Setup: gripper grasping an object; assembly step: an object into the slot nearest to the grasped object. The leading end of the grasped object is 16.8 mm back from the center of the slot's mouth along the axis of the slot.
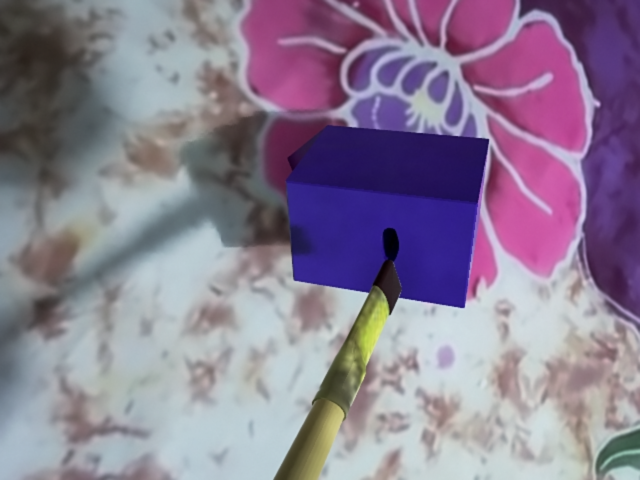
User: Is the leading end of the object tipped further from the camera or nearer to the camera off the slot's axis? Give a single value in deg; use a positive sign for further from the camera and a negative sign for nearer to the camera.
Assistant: -7

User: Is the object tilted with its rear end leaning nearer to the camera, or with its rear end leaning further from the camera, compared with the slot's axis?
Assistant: further

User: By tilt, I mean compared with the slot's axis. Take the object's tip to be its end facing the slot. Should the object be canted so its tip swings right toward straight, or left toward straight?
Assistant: Left

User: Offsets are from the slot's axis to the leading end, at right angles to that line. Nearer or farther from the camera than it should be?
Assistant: nearer

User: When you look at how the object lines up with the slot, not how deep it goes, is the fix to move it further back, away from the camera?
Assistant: Yes
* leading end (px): (393, 274)
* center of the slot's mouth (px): (389, 245)
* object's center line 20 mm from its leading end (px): (365, 332)
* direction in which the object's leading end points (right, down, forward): [0.39, -0.60, 0.70]
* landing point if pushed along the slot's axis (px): (406, 237)
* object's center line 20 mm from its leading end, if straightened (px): (374, 328)
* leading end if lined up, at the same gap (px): (375, 282)
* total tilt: 8°
